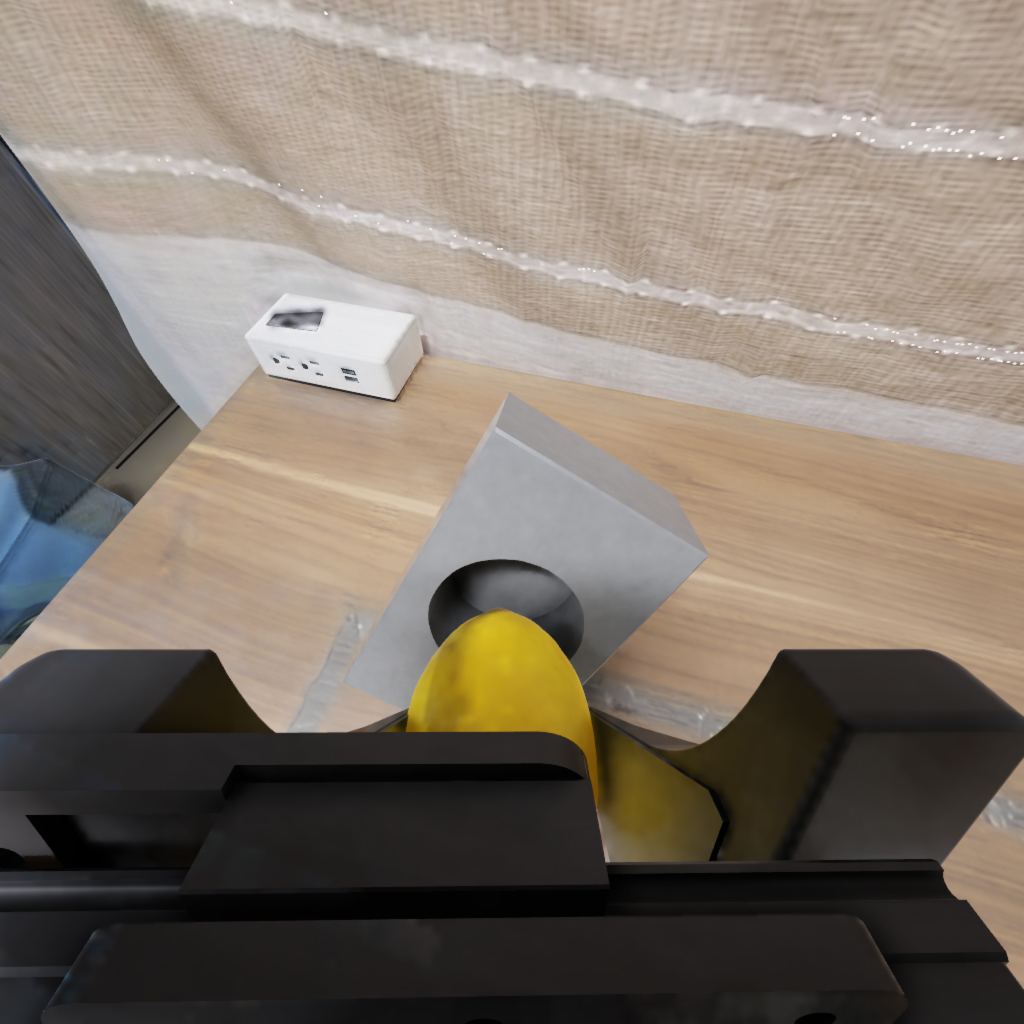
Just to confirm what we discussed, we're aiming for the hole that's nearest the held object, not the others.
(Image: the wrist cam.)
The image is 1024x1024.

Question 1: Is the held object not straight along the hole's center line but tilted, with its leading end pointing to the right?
No
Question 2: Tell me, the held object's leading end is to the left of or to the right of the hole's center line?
Left
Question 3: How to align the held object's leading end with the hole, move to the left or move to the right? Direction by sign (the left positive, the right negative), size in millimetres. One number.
-3.7
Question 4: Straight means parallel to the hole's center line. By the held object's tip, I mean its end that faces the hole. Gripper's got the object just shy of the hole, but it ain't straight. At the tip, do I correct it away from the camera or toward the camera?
Away
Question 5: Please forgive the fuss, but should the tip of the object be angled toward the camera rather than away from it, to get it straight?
No
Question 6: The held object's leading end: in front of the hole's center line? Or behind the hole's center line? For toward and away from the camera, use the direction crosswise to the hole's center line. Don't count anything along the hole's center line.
In front
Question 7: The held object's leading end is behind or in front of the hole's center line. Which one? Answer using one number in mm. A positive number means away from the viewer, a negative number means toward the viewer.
-9.8
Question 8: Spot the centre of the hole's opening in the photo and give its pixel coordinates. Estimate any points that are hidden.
[505, 625]
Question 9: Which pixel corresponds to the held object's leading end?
[498, 608]
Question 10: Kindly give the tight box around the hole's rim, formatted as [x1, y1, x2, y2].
[428, 559, 583, 682]
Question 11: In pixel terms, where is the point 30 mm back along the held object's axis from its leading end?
[498, 689]
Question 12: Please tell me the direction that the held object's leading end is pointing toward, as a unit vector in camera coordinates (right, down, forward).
[-0.02, -0.76, 0.64]
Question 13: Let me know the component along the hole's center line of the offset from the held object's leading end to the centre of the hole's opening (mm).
2.7 mm
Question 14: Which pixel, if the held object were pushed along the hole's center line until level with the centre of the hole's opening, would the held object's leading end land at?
[499, 603]
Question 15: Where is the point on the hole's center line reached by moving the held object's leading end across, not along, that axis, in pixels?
[505, 629]
